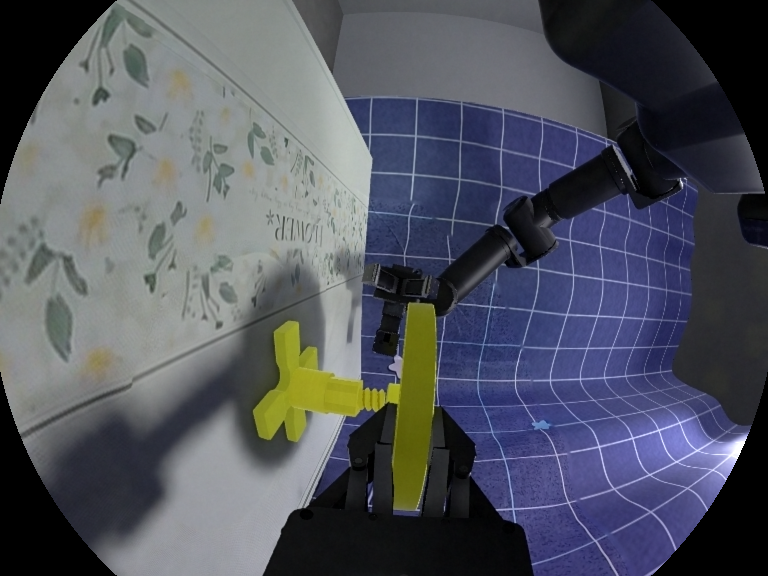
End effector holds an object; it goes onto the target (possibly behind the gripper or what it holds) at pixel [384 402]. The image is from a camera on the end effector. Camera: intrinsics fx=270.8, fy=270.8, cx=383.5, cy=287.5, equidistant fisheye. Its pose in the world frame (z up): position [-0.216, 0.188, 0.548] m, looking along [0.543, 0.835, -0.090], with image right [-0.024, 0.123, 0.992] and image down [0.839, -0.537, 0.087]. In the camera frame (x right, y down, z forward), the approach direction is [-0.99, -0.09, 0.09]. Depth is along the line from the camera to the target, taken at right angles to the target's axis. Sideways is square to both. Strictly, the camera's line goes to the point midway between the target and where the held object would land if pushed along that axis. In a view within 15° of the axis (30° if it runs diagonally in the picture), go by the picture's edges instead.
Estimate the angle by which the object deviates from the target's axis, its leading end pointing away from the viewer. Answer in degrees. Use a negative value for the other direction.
2

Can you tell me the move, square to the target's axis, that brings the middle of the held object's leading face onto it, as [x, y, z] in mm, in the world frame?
[-1.4, 1.1, 0.0]

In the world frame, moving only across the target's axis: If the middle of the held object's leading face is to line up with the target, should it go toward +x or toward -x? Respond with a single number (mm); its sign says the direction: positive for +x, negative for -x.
-1.4

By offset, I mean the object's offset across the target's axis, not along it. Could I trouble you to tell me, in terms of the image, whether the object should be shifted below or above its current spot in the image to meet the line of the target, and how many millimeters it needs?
Above, 1.7 mm

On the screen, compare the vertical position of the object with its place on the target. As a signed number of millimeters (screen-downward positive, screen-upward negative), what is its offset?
+1.7 mm

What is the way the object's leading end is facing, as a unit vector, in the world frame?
[0.03, 0.00, -1.00]

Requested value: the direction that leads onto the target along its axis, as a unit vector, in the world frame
[0.00, 0.00, -1.00]

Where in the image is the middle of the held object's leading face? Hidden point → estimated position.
[386, 404]

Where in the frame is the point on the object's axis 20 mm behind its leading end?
[408, 406]

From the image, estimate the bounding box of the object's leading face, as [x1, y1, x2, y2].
[384, 383, 389, 426]

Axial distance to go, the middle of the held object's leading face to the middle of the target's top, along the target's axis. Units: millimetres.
2.8 mm

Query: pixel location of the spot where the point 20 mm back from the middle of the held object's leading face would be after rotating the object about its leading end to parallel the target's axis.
[408, 406]

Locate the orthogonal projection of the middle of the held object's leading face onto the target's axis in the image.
[387, 402]

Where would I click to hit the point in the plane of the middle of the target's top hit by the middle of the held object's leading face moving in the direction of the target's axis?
[383, 404]
